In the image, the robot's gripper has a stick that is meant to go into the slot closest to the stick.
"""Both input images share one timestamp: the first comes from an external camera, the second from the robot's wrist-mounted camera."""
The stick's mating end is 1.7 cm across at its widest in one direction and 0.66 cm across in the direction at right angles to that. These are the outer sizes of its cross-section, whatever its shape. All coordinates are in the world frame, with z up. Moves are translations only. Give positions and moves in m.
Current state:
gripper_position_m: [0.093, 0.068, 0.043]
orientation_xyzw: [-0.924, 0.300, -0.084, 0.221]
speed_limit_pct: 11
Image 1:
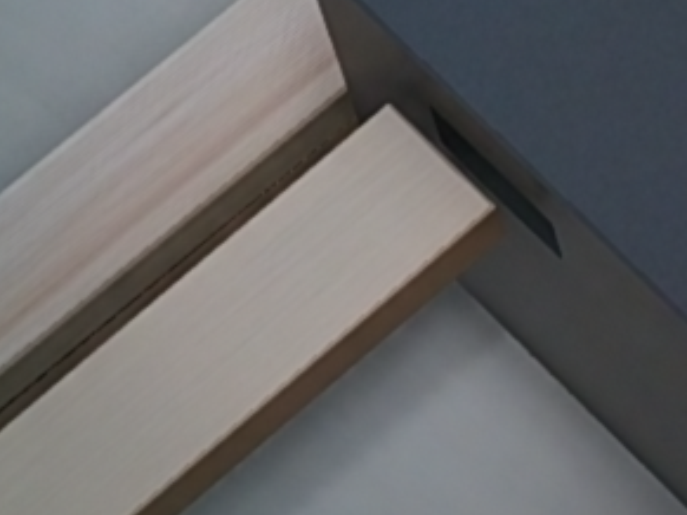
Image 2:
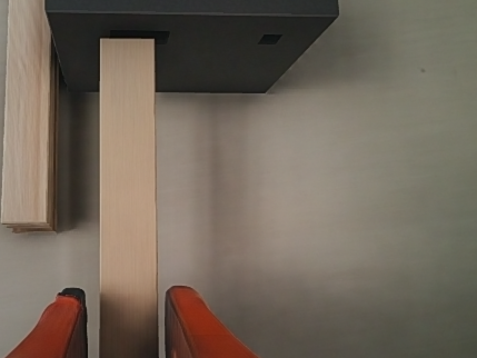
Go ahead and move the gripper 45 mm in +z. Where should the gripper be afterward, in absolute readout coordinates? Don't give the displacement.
[0.093, 0.068, 0.088]
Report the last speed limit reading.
11%
